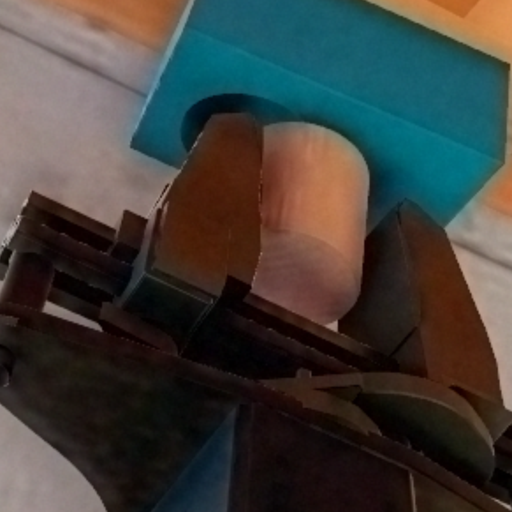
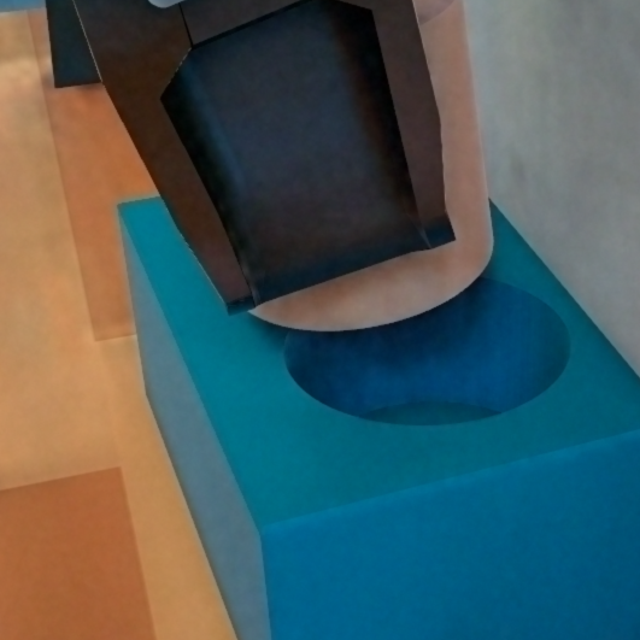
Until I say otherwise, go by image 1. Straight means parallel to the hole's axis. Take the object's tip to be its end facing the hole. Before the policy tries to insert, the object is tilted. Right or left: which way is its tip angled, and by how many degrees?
Left, 2.8 degrees
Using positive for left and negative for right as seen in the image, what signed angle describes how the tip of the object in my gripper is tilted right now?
2.8°
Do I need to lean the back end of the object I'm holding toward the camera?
No.
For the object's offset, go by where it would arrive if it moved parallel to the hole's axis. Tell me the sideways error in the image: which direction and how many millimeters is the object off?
Right, 12 mm
